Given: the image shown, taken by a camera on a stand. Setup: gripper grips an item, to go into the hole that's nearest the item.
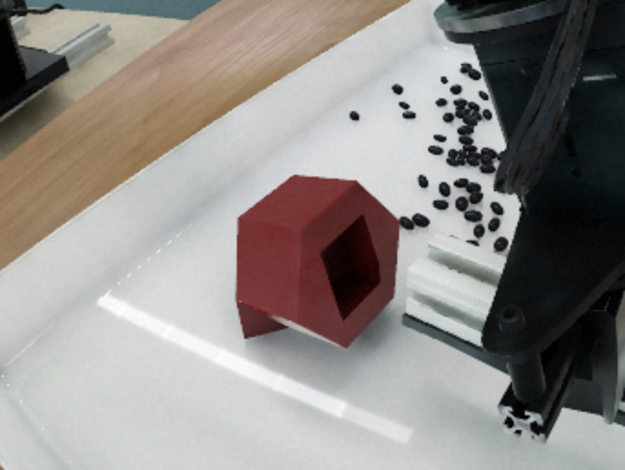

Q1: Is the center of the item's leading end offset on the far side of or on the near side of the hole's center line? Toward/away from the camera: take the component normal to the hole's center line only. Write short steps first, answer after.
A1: Leading end at (418, 278), hole at (353, 267)
Gap along the axis ≈ 24.6 mm
Pushed straight in, it lands at (360, 264)
Its miss has a component of 5.9 px to the far side
Scale that way ≈ 1.85 px/mm
Offset = 5.9 / 1.85 = 3.2 mm
Answer: Far side
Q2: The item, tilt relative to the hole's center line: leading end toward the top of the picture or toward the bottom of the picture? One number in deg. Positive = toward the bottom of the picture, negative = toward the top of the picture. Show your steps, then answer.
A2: Leading end at (418, 278)
20 mm back along its center line: (475, 302)
If it were straight, that would be at (473, 291)
The difference has a component of 10.3 px toward the bottom of the picture
At about 3.38 px/mm, that's 10.3 / 3.38 = 3.0 mm
Its rear end leans asin(3.0 / 20) = 9° that way, so its leading end points toward the top of the picture
Answer: -9
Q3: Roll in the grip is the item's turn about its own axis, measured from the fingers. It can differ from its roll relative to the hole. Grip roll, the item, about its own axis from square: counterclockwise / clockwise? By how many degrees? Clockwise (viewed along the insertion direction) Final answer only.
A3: 1° clockwise
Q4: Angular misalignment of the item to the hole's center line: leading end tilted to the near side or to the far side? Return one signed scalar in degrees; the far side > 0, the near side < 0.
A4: -15
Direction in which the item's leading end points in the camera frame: [-0.74, -0.32, 0.59]
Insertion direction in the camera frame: [-0.61, -0.13, 0.78]
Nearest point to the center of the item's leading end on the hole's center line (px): (412, 282)
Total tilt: 17°
